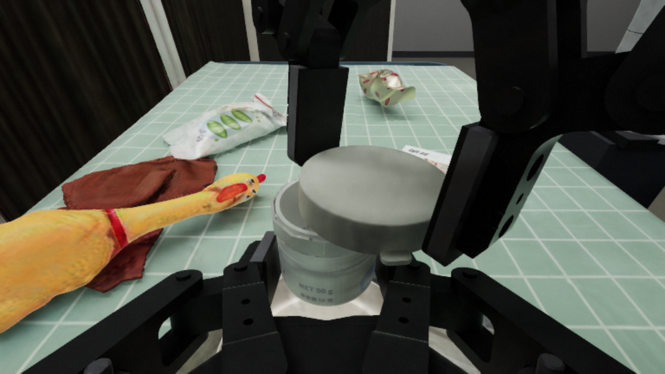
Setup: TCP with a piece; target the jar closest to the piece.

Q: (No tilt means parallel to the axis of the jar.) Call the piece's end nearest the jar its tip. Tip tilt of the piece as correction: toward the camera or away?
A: As correction, the tip should be tilted 3° away from the camera.
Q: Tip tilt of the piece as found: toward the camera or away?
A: As found, the tip is tilted 3° toward the camera.
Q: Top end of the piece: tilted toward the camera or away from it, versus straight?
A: Away
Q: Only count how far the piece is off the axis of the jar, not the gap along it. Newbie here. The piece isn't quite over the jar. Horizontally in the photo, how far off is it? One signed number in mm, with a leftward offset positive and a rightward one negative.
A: -18.1 mm
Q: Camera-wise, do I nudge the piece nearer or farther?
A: farther
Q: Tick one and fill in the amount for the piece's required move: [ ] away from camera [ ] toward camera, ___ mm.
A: Away from camera, 19.9 mm
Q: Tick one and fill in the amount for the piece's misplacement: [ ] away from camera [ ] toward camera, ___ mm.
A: Toward camera, 19.9 mm
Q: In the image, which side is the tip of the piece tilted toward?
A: Left
